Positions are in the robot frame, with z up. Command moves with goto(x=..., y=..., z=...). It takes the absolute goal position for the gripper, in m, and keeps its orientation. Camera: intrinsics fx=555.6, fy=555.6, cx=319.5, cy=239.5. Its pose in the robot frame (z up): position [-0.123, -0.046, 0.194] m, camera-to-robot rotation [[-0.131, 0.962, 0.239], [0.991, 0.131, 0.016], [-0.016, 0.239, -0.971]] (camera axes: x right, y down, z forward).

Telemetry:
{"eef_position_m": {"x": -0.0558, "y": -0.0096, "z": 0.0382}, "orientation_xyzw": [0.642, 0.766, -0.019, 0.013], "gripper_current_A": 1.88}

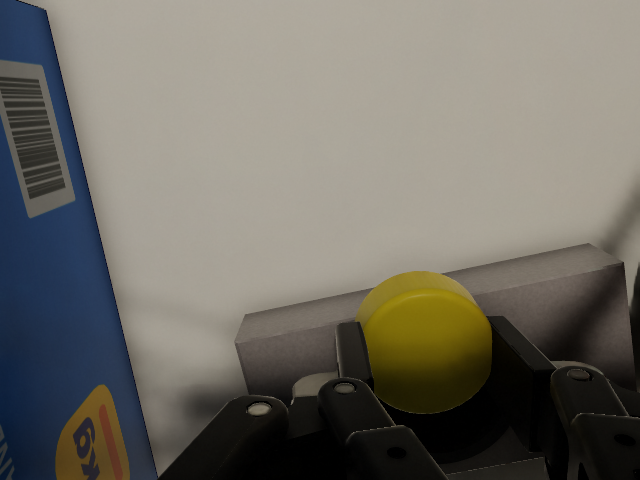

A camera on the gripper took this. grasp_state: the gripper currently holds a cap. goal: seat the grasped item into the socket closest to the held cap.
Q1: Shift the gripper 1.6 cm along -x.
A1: goto(x=-0.0718, y=-0.0096, z=0.0382)
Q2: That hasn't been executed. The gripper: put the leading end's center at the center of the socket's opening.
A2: goto(x=-0.0350, y=0.0015, z=0.0372)
